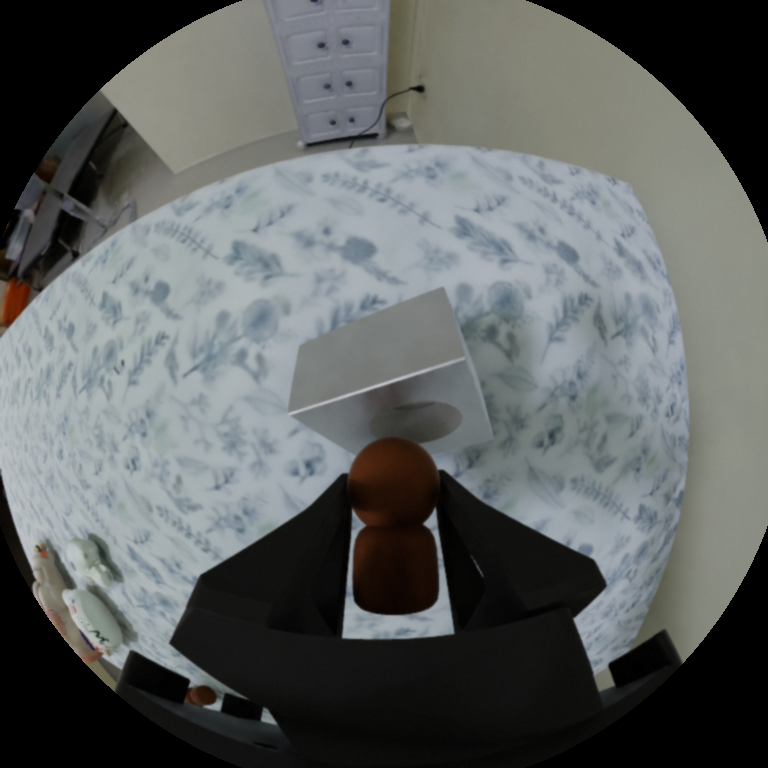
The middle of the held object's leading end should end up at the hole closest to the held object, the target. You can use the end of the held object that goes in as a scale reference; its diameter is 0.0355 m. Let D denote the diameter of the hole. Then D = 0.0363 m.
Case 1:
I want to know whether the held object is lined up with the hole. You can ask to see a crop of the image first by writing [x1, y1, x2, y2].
[210, 340, 530, 660]
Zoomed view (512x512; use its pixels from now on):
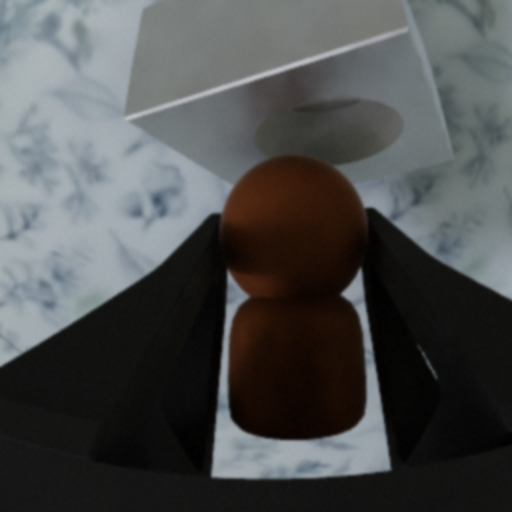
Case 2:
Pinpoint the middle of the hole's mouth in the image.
(329, 137)
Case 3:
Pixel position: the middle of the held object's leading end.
(291, 156)
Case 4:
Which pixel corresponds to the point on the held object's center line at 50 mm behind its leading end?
(297, 356)
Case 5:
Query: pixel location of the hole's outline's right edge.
(403, 129)
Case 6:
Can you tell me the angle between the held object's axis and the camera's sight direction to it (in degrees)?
74°
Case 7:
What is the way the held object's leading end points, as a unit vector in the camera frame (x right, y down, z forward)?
[-0.02, -0.89, 0.46]
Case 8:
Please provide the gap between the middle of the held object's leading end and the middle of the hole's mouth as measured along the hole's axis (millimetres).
1.3 mm
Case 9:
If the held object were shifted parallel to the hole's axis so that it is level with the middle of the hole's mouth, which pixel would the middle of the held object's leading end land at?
(291, 152)
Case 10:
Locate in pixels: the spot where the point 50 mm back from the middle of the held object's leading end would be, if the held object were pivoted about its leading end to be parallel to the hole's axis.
(303, 359)
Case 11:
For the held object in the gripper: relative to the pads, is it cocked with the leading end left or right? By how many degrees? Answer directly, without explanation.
0°
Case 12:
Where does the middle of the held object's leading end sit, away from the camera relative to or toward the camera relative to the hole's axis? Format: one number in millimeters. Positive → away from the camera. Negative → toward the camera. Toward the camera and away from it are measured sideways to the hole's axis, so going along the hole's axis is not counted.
6.6
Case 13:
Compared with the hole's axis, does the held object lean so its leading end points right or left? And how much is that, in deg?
right, 2°
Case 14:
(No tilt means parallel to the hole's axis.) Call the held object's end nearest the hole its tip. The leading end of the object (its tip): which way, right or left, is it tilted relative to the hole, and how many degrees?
Right, 2°
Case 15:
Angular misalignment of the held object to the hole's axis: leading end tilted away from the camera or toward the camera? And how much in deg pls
toward, 8°
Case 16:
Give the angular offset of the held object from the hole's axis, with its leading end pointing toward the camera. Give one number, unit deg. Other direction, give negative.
8
